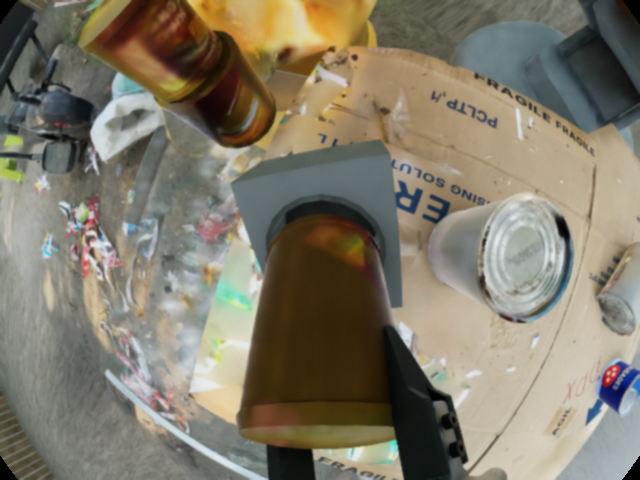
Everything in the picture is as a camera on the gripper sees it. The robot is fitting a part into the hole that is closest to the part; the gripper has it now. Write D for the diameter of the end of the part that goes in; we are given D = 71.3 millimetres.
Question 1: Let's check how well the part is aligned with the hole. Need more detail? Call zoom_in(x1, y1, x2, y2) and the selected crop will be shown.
zoom_in(160, 130, 510, 480)
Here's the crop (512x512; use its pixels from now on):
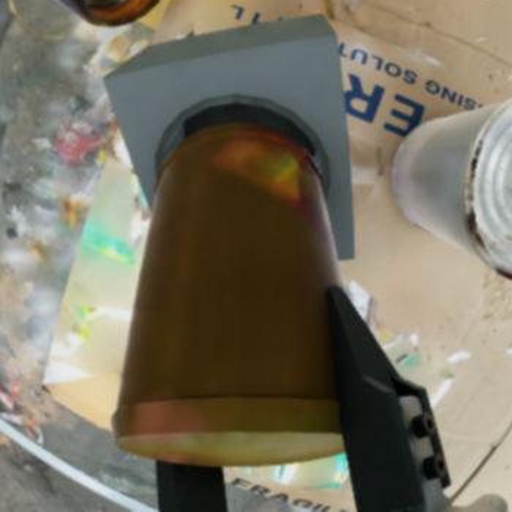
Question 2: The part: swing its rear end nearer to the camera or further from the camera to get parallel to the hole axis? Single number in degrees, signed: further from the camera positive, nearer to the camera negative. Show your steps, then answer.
If it were straight, the part would be seen about 35° from end-on
It's seen about 43° from end-on
Its rear end leans 43 - 35 = 8° further from the camera, so its leading end points nearer to the camera
=> -8
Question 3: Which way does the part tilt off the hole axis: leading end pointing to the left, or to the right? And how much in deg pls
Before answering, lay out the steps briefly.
Leading end at (239, 190)
50 mm back along its center line: (241, 289)
If it were straight, that would be at (221, 274)
The difference has a component of 22.5 px to the right
At about 3.0 px/mm, that's 22.5 / 3.0 = 7.5 mm
Its rear end leans asin(7.5 / 50) = 9° that way, so its leading end points to the left
=> left, 9°
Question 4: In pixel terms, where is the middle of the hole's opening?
(241, 179)
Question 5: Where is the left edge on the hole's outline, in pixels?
(161, 163)
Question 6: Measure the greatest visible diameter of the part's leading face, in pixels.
161 px
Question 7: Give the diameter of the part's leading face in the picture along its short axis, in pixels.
120 px
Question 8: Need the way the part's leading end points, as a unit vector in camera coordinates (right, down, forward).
[0.00, -0.62, 0.78]
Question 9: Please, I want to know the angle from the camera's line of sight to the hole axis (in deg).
33°
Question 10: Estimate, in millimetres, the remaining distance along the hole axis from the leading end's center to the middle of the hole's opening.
7.9 mm
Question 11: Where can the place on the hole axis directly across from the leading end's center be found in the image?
(239, 189)
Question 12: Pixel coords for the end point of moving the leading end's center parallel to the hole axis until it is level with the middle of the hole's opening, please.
(241, 180)
